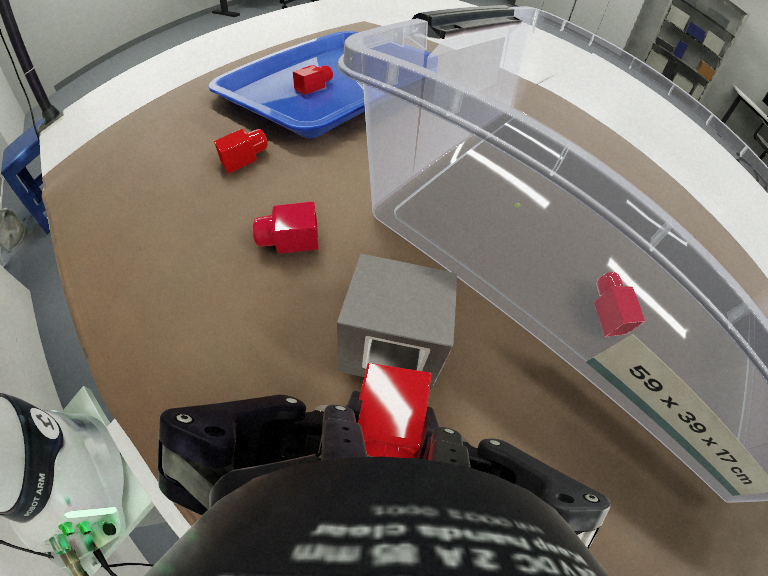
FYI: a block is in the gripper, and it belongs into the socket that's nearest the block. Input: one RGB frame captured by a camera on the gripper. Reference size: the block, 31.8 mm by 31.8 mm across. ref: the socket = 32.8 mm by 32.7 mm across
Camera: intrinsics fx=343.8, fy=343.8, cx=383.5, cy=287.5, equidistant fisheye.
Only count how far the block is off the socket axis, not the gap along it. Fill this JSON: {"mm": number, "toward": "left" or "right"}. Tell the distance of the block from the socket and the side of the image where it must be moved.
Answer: {"mm": 4.6, "toward": "left"}
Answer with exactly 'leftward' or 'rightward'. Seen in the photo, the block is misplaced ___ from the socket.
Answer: rightward
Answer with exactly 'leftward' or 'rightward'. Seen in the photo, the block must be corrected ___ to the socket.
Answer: leftward
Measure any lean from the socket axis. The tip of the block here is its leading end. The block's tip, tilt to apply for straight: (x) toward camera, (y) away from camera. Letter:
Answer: y
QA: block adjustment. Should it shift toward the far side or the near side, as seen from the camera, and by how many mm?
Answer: Far side, 15.9 mm
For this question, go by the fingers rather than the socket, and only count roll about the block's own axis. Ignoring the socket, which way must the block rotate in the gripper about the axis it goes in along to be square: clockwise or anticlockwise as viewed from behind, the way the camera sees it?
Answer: clockwise
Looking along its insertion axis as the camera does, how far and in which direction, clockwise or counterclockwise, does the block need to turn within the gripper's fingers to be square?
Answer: It needs to turn 6.8° clockwise in the fingers.
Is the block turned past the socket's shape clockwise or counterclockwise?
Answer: counterclockwise
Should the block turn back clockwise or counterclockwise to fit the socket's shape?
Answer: clockwise
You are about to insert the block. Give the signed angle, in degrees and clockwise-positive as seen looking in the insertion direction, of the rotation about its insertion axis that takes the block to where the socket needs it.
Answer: +5.5°
